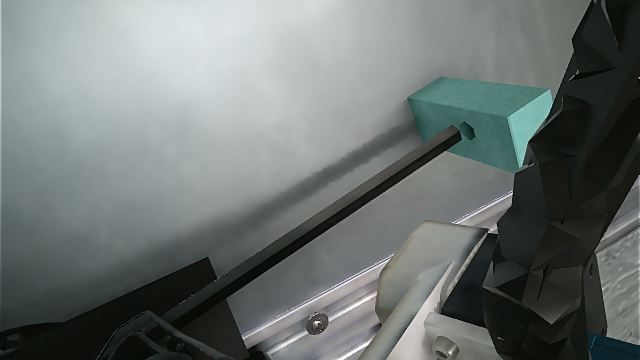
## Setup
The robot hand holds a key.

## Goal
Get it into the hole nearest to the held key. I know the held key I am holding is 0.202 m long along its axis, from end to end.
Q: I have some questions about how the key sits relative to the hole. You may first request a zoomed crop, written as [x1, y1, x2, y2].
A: [390, 100, 490, 200]
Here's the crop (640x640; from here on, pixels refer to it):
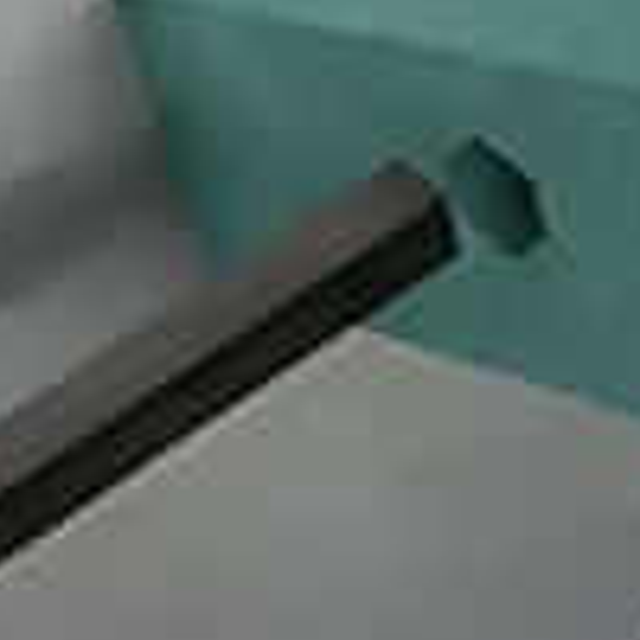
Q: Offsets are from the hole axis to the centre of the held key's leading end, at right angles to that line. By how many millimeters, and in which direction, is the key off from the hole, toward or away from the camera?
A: 1.6 mm away from the camera
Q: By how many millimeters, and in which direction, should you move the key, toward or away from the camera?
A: 1.6 mm toward the camera
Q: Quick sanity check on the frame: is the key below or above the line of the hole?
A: Above
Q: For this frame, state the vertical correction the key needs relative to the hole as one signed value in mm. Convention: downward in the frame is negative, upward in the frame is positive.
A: -2.2 mm
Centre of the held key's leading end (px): [415, 214]
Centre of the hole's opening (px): [496, 198]
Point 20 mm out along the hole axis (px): [273, 345]
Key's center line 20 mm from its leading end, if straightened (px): [191, 361]
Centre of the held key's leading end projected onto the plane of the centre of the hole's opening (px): [467, 179]
